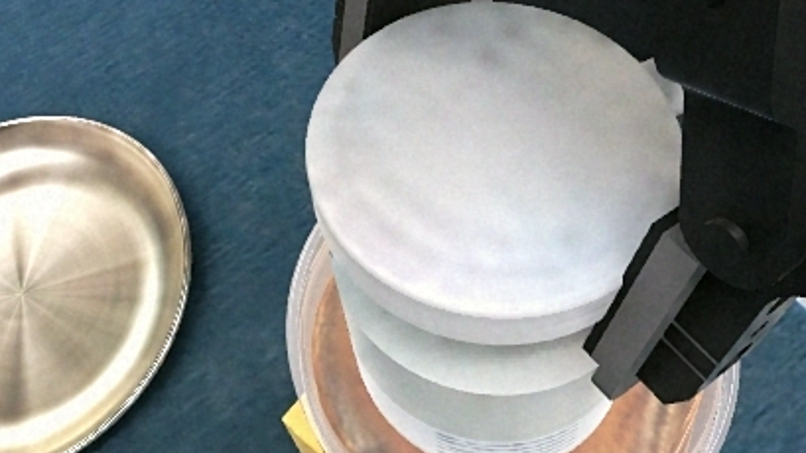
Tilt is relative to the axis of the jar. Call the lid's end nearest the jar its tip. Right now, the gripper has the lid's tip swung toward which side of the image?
Left
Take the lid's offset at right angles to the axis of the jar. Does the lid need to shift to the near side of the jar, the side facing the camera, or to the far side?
near
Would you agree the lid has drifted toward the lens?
No
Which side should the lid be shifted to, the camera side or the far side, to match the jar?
The camera side, 6 mm.
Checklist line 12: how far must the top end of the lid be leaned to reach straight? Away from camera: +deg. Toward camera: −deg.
-2.0°
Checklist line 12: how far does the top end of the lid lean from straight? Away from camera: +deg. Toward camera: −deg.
2.0°
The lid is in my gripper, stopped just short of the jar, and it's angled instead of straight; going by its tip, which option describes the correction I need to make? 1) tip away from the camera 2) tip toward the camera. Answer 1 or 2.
1
